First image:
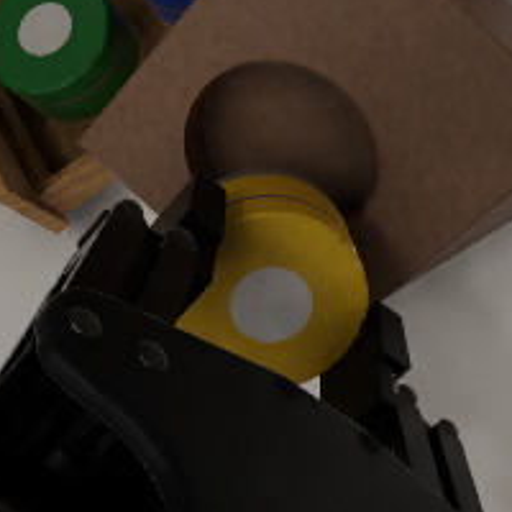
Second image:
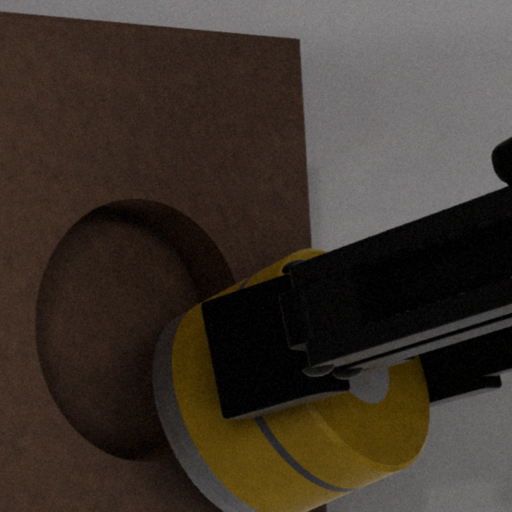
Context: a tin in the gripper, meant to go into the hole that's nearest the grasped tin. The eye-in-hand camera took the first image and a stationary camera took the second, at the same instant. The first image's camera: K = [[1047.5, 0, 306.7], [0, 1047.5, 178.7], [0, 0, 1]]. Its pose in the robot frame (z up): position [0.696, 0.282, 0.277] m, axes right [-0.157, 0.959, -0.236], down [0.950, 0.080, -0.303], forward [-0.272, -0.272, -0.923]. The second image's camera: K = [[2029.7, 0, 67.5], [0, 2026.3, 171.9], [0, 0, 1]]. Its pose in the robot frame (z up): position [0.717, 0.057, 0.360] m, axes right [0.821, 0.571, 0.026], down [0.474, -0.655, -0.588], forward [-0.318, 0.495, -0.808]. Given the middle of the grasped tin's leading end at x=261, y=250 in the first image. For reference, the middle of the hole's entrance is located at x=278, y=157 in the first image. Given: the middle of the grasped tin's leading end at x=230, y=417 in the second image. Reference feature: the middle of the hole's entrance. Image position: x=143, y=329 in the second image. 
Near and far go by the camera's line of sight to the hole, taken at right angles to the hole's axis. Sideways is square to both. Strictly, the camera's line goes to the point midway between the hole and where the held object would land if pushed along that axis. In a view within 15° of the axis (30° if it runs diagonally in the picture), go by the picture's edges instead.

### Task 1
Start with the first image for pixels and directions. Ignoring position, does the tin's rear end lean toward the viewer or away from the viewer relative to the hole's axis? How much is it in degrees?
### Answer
toward, 18 degrees
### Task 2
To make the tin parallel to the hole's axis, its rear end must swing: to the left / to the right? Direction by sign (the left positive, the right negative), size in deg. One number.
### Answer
15
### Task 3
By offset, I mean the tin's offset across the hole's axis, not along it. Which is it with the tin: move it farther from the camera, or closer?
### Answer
Move it closer to the camera, 16.8 mm.
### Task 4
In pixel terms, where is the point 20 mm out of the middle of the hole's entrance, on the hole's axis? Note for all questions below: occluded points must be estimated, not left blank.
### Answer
x=249, y=197
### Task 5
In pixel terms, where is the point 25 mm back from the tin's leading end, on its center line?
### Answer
x=270, y=300
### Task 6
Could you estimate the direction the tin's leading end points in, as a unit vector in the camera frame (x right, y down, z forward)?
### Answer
[-0.11, -0.33, 0.94]
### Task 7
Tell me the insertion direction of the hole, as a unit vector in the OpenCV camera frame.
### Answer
[0.27, -0.42, 0.87]
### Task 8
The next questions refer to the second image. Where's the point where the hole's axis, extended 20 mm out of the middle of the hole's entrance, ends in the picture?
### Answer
x=220, y=322
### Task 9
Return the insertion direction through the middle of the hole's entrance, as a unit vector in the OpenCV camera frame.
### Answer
[-0.58, 0.12, 0.81]
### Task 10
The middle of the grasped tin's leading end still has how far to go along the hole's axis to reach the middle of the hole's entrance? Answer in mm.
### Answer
8.3 mm
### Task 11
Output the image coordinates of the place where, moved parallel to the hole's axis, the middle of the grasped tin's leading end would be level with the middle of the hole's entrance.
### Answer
x=199, y=418
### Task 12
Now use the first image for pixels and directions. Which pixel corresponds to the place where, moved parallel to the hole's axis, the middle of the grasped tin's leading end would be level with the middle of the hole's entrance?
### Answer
x=272, y=232
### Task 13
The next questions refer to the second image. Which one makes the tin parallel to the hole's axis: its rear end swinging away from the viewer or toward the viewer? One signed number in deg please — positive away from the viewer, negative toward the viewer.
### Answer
-14
